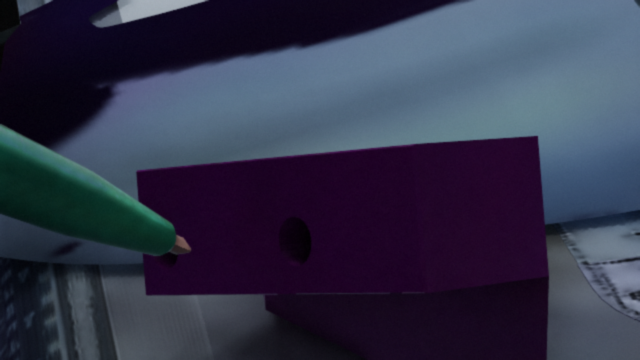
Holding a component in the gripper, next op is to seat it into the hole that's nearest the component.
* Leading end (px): x=189, y=250
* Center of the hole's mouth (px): x=294, y=241
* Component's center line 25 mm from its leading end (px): x=111, y=217
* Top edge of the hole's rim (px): x=292, y=216
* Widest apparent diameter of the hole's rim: 50 px
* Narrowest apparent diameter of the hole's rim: 32 px
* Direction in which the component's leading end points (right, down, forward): [0.60, 0.30, 0.74]
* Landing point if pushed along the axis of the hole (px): x=302, y=238
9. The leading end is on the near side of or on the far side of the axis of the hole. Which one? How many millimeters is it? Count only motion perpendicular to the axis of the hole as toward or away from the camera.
2.8 mm to the near side
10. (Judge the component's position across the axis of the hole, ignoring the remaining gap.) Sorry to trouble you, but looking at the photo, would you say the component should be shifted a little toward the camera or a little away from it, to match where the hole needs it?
away
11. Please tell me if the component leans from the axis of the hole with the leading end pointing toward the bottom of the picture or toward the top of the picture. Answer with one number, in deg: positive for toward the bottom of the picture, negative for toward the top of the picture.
+20.1
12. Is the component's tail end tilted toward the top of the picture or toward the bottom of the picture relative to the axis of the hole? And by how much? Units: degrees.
20.1° up
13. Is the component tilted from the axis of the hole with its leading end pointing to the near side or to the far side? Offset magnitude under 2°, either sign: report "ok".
Far side
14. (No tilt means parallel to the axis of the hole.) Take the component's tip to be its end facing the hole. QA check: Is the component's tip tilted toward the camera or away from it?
The tip is tilted 11.7° away from the camera.
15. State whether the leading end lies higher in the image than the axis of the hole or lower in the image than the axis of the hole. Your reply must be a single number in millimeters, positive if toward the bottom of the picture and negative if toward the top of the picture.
-0.6
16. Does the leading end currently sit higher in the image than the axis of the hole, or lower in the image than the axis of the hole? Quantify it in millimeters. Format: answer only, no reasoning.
0.6 mm higher
